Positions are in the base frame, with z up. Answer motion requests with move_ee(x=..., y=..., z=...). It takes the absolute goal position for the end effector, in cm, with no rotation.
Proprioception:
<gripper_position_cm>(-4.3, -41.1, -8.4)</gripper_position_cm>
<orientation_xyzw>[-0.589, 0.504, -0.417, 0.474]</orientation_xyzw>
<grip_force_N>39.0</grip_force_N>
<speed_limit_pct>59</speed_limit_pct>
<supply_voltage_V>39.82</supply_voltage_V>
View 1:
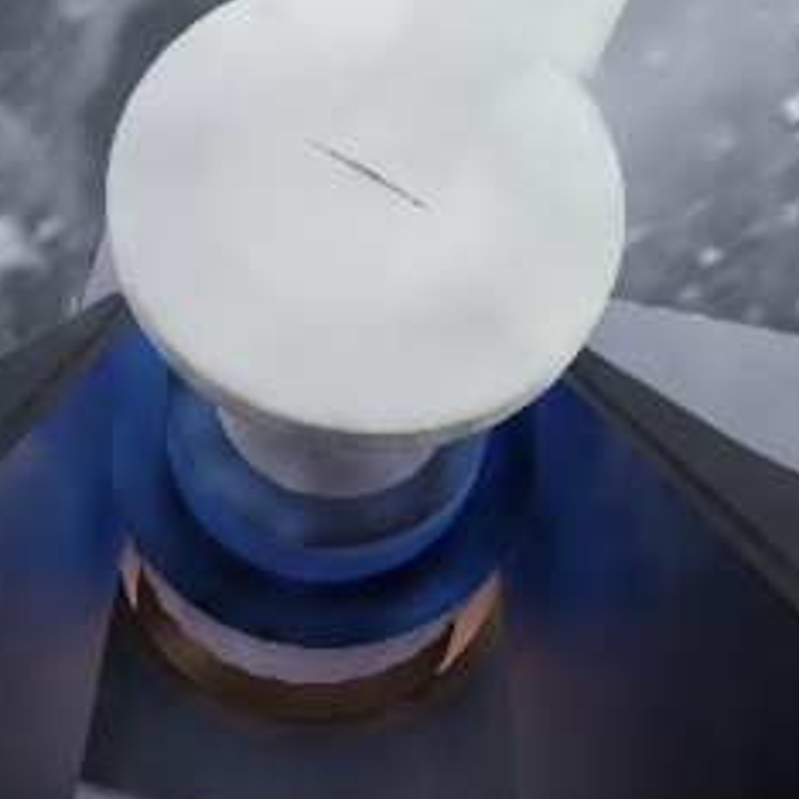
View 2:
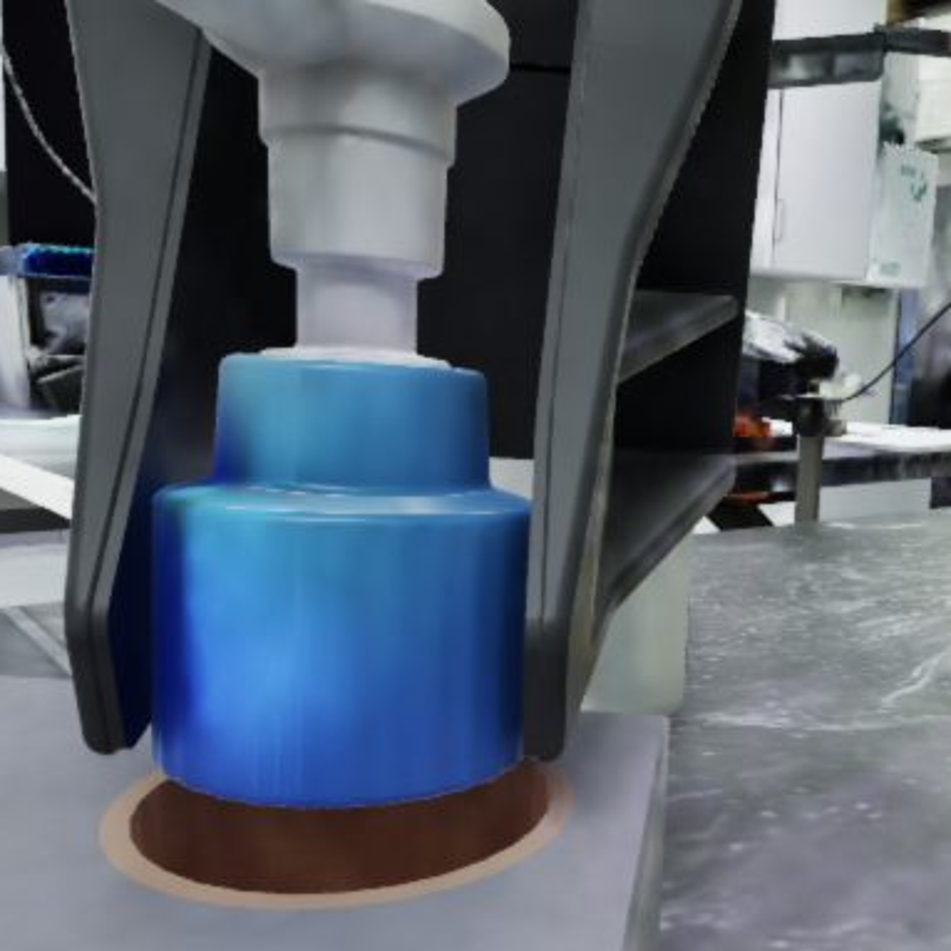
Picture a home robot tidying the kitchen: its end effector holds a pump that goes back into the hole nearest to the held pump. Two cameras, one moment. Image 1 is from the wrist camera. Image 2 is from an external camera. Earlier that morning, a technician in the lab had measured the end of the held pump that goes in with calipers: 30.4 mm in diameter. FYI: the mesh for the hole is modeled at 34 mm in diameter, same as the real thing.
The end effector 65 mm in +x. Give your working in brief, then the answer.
Now at (-4.3, -41.1, -8.4)
Move by (6.5, 0.0, 0.0)
x: -4.3 + 6.5 = 2.2
y: -41.1 + 0.0 = -41.1
z: -8.4 + 0.0 = -8.4
So: move_ee(x=2.2, y=-41.1, z=-8.4)
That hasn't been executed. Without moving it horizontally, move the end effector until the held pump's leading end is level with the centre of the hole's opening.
move_ee(x=-4.3, y=-41.1, z=-8.9)
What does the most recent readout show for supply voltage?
39.82 V
